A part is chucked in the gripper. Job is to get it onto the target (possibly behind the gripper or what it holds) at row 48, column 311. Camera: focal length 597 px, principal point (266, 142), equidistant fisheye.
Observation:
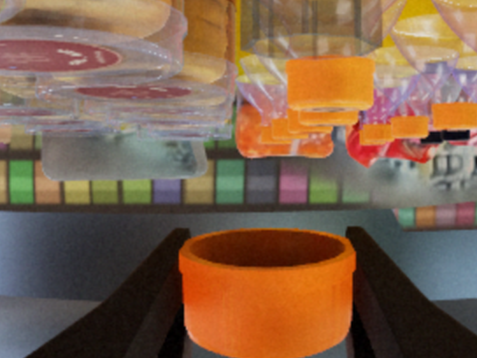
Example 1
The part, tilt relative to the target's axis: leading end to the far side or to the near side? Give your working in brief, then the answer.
If it were straight, the part would be seen about 98° from end-on
It's seen about 104° from end-on
Its back end leans 104 - 98 = 6° to the far side, so its leading end points to the near side
=> Near side

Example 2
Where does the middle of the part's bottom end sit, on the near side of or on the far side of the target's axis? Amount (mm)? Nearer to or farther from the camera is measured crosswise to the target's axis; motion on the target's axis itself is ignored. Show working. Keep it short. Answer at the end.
Leading end at (267, 246), target at (311, 48)
Gap along the axis ≈ 35.8 mm
Pushed straight on, it lands at (266, 45)
Its miss has a component of 2.9 px to the near side
Scale that way ≈ 1.08 px/mm
Offset = 2.9 / 1.08 = 2.7 mm
=> 2.7 mm to the near side

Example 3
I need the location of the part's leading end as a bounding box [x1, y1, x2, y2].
[178, 227, 356, 271]

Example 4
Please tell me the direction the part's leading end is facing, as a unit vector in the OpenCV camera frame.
[-0.01, -1.00, -0.07]

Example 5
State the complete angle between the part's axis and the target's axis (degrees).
6
